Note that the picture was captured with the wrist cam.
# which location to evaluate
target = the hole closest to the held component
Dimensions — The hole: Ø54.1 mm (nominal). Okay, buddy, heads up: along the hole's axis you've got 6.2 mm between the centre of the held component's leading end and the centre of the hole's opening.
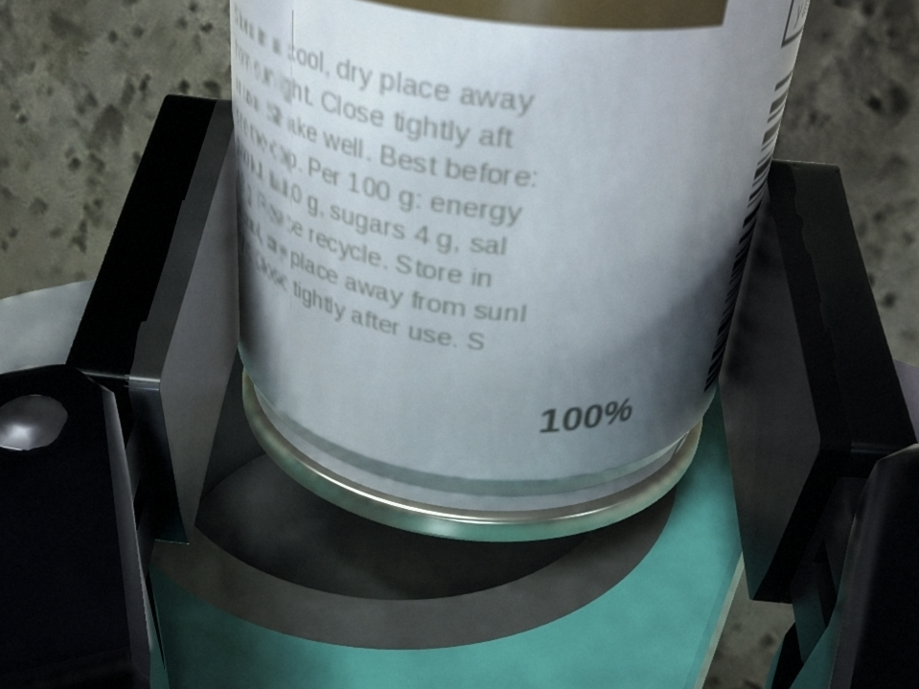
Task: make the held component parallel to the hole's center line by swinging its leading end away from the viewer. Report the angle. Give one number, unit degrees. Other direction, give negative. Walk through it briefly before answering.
If it were straight, the held component would be seen about 53° from end-on
It's seen about 57° from end-on
Its rear end leans 57 - 53 = 4° away from the viewer, so its leading end points toward the viewer
Answer: 4
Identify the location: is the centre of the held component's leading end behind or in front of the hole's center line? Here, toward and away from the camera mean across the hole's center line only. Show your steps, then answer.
Leading end at (471, 394), hole at (393, 424)
Gap along the axis ≈ 6.2 mm
Pushed straight in, it lands at (466, 436)
Its miss has a component of 5.8 px toward the viewer
Scale that way ≈ 5.45 px/mm
Offset = 5.8 / 5.45 = 1.1 mm
Answer: In front
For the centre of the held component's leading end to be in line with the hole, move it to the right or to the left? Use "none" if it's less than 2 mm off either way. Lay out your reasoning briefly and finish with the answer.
Leading end at (471, 394), hole at (393, 424)
Gap along the axis ≈ 6.2 mm
Pushed straight in, it lands at (466, 436)
Its miss has a component of 74.1 px to the right
Scale that way ≈ 8.57 px/mm
Offset = 74.1 / 8.57 = 8.6 mm
Answer: Left
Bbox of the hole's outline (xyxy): [157, 298, 624, 600]
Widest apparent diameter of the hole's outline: 468 px
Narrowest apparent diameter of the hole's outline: 300 px
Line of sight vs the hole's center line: 51 degrees
